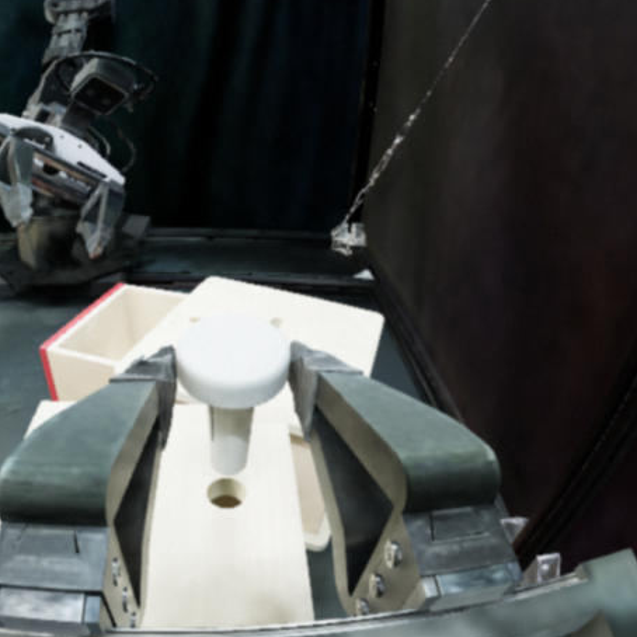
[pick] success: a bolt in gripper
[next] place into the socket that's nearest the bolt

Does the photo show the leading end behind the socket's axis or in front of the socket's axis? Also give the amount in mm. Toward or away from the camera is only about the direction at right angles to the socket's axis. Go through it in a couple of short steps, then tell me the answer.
Leading end at (228, 461), socket at (226, 492)
Gap along the axis ≈ 23.5 mm
Pushed straight in, it lands at (226, 500)
Its miss has a component of 7.5 px toward the viewer
Scale that way ≈ 1.88 px/mm
Offset = 7.5 / 1.88 = 4.0 mm
=> 4.0 mm in front

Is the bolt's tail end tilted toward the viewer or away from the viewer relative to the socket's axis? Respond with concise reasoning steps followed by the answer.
Leading end at (228, 461)
50 mm back along its center line: (233, 358)
If it were straight, that would be at (233, 348)
The difference has a component of 9.7 px toward the viewer
At about 1.85 px/mm, that's 9.7 / 1.85 = 5.2 mm
Its tail end leans asin(5.2 / 50) = 6° that way, so its leading end points away from the viewer
=> toward

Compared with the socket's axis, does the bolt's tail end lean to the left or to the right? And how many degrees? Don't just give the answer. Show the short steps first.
Leading end at (228, 461)
50 mm back along its center line: (233, 358)
If it were straight, that would be at (233, 348)
The difference has a component of 0.1 px to the left
At about 3.31 px/mm, that's 0.1 / 3.31 = 0.0 mm
Its tail end leans asin(0.0 / 50) = 0° that way
=> 0°

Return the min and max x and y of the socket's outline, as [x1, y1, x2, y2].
[206, 478, 246, 508]

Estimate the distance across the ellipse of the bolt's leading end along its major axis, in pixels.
37

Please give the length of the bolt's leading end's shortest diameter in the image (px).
29

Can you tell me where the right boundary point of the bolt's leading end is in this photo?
(247, 461)

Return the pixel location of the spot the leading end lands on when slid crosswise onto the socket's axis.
(228, 453)

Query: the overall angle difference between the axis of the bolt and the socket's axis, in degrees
6
